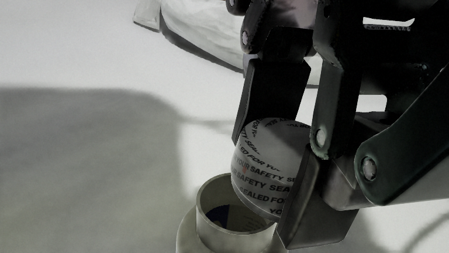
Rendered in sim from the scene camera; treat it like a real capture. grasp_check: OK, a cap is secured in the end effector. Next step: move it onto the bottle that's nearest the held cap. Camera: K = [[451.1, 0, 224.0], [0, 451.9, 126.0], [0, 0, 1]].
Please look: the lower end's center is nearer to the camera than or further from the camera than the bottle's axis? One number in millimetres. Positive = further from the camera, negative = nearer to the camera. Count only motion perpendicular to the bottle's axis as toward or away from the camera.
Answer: -3
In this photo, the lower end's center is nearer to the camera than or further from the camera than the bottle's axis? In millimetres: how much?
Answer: Nearer, 3 mm
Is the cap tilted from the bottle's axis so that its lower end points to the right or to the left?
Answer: Left
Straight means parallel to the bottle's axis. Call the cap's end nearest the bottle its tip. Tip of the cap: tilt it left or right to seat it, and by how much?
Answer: Right by 8°
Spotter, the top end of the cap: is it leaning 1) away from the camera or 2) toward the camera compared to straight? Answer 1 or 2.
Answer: 1
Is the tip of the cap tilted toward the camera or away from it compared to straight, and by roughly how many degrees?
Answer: Toward the camera, 4°
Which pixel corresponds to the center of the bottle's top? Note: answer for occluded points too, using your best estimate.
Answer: x=238, y=200
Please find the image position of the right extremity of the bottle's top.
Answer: x=281, y=209
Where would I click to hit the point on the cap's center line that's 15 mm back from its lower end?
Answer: x=294, y=155
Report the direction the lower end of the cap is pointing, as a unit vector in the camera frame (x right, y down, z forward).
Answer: [-0.23, 0.81, 0.54]
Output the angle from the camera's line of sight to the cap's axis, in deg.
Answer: 52°
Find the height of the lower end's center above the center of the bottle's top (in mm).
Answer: 14 mm
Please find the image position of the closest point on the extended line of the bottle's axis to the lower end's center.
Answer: x=243, y=173
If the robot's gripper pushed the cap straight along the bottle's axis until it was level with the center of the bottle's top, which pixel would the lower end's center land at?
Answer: x=274, y=214
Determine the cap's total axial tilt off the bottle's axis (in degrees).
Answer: 9°
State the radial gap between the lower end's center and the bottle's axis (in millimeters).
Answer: 15 mm
